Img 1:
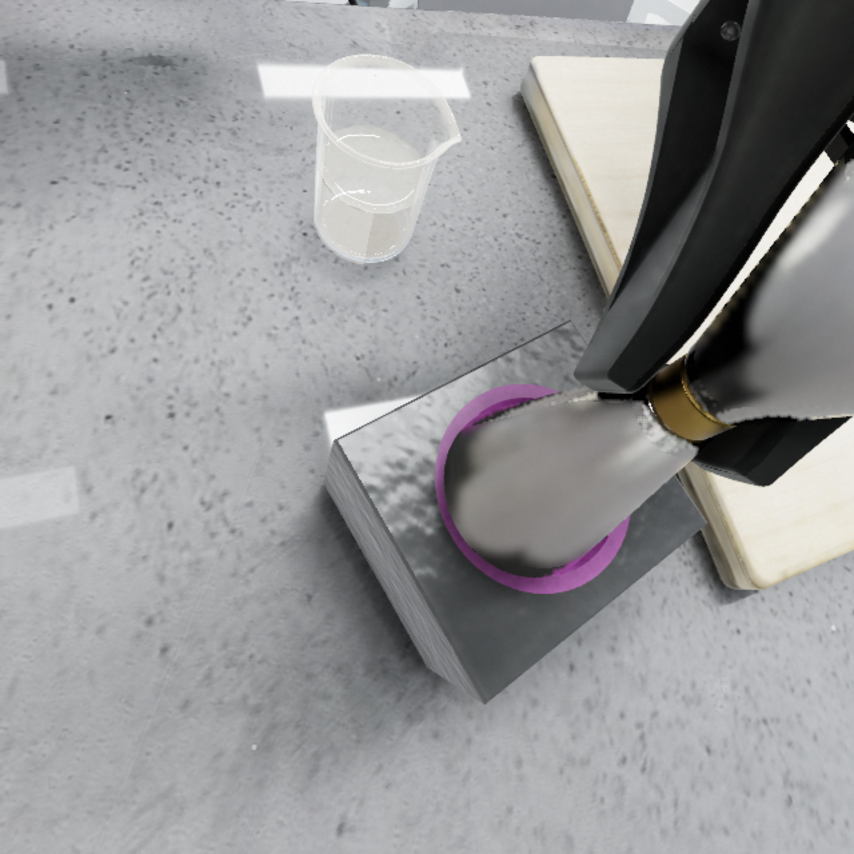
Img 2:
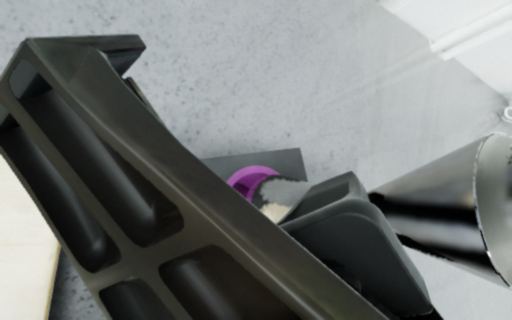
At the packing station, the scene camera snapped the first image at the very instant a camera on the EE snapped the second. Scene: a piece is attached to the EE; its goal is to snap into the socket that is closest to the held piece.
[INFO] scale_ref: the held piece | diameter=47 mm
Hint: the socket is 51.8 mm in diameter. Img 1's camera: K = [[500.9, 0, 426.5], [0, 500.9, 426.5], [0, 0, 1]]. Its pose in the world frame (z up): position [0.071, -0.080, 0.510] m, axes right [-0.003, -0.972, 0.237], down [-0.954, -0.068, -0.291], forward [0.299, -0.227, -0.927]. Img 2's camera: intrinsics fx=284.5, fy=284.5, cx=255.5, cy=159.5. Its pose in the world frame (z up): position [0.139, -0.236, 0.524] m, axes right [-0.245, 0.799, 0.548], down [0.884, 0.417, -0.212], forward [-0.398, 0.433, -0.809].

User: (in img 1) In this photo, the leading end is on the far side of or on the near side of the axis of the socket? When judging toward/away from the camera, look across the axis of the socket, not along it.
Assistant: near side

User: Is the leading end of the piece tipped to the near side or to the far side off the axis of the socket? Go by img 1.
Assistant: near side

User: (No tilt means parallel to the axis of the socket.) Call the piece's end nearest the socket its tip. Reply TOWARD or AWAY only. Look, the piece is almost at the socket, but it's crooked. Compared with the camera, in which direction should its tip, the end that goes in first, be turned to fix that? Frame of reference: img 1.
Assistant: AWAY
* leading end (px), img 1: (525, 487)
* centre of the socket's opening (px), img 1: (537, 482)
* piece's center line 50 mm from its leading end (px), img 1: (651, 420)
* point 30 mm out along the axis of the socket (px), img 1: (594, 458)
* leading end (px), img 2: (277, 213)
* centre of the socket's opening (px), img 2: (262, 214)
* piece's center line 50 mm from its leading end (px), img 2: (338, 212)
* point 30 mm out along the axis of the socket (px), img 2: (294, 211)
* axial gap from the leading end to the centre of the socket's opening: 6.0 mm
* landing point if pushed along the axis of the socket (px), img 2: (271, 213)
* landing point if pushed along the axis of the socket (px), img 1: (516, 491)
